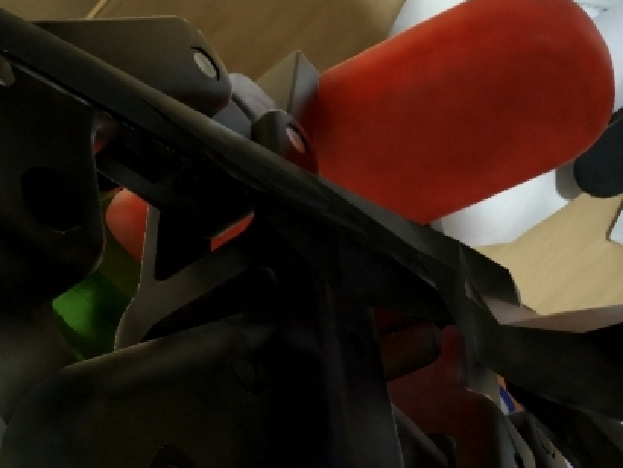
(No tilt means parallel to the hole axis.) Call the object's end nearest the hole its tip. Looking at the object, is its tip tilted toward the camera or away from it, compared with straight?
away

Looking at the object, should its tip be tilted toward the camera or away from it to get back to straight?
toward

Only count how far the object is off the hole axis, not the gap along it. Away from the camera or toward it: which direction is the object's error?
Away from the camera.

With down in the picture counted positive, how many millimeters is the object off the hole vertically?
-14.2 mm

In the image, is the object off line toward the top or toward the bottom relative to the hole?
Toward the top

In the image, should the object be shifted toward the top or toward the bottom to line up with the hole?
Toward the bottom
